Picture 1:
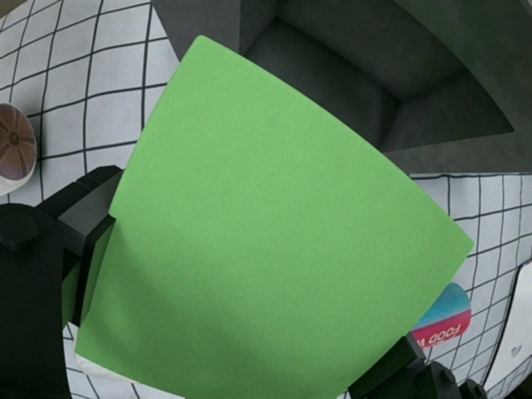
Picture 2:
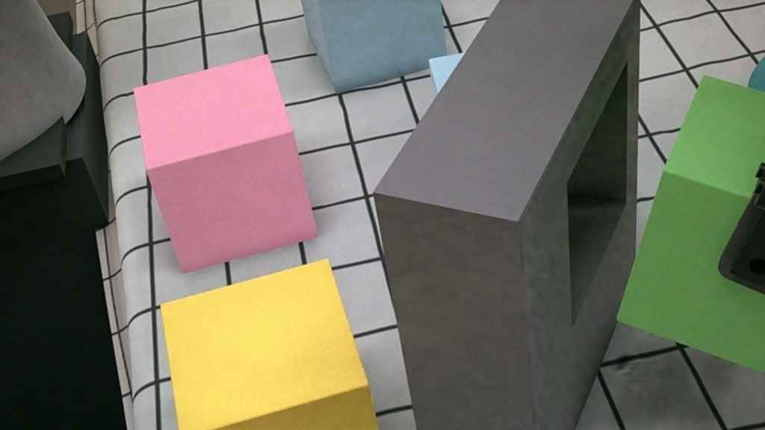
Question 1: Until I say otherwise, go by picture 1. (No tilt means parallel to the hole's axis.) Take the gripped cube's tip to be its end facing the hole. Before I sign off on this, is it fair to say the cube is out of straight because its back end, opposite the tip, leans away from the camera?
Yes
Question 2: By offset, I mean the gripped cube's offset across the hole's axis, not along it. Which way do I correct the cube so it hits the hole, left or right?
left
